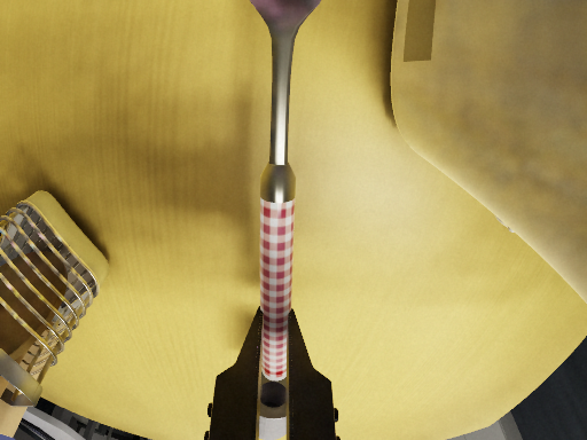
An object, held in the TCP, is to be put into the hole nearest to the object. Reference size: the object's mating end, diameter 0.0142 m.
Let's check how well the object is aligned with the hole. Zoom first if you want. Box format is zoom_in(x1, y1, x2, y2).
zoom_in(220, 300, 350, 430)
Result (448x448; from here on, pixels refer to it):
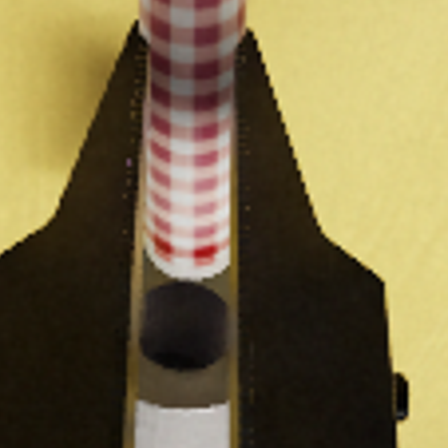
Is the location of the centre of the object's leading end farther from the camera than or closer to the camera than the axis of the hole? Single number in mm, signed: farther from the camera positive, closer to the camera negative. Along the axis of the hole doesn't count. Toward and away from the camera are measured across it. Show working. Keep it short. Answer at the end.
Leading end at (191, 244), hole at (182, 325)
Gap along the axis ≈ 22.8 mm
Pushed straight in, it lands at (181, 310)
Its miss has a component of 14.9 px farther from the camera
Scale that way ≈ 5.11 px/mm
Offset = 14.9 / 5.11 = 2.9 mm
So: 2.9
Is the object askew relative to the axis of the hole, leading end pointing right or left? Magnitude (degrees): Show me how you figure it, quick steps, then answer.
Leading end at (191, 244)
50 mm back along its center line: (193, 23)
If it were straight, that would be at (226, 23)
The difference has a component of 32.4 px left
At about 8.85 px/mm, that's 32.4 / 8.85 = 3.7 mm
Its back end leans asin(3.7 / 50) = 4° that way, so its leading end points right
So: Right, 4°
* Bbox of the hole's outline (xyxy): [129, 281, 234, 371]
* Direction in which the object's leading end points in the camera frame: [-0.05, 0.87, 0.49]
